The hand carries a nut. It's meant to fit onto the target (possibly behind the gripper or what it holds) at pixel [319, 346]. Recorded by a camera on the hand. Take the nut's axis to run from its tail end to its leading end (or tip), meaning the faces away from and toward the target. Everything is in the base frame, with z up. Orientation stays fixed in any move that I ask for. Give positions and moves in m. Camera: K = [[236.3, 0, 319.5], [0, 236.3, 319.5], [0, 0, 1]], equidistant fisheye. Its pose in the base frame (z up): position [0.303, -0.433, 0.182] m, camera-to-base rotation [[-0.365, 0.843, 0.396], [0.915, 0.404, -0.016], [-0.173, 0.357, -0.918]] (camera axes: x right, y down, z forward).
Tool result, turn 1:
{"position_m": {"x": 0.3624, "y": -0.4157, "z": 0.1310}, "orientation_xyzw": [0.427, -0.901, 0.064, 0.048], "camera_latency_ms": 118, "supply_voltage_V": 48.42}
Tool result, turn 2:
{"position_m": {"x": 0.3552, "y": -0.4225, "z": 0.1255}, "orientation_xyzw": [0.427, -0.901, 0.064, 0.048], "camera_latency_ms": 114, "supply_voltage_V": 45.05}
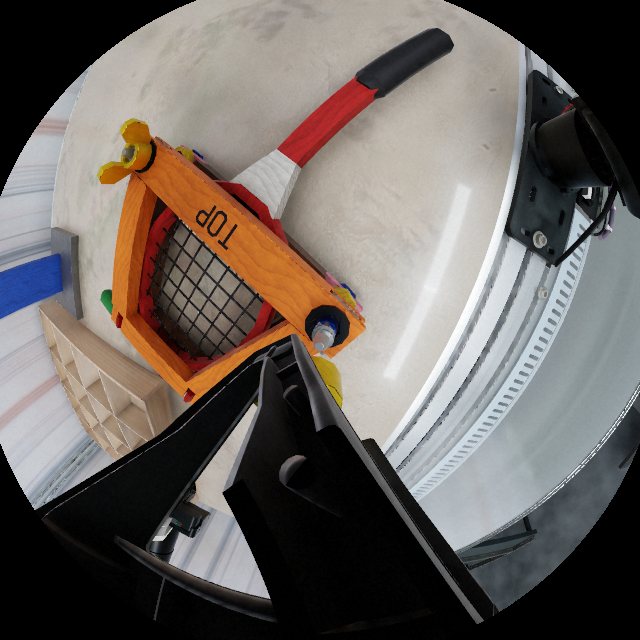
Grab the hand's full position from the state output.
{"x": 0.3552, "y": -0.4225, "z": 0.1255}
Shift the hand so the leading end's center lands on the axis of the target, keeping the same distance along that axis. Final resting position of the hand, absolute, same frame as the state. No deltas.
{"x": 0.3557, "y": -0.4243, "z": 0.1255}
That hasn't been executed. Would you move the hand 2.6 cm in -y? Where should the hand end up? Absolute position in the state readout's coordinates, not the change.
{"x": 0.3552, "y": -0.4485, "z": 0.1255}
